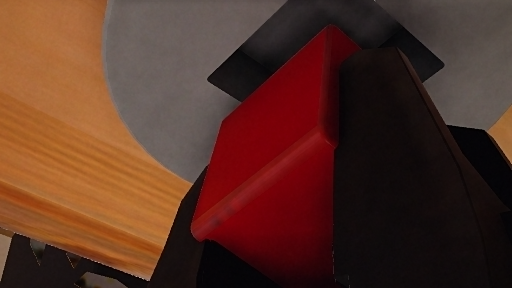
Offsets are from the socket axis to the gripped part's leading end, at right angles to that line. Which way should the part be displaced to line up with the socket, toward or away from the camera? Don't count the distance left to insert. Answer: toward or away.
toward
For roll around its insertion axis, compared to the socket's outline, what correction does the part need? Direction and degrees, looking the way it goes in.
Clockwise 2°
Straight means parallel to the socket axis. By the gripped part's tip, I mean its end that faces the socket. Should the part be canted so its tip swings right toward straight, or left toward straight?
Left
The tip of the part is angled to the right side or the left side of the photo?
It is angled to the right side.
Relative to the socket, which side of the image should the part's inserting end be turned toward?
Left
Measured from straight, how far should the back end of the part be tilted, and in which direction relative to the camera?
9°, away from the camera
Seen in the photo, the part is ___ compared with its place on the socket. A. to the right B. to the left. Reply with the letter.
B
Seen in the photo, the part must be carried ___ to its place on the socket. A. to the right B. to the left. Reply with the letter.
A
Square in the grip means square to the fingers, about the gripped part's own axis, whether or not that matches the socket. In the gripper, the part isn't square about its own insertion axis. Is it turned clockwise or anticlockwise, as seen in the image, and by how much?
anticlockwise, 2°
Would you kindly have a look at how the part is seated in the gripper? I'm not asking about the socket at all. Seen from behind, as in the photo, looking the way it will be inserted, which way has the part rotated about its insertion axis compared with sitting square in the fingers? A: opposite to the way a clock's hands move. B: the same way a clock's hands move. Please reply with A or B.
A
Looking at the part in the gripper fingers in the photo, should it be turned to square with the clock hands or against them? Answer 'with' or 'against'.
with
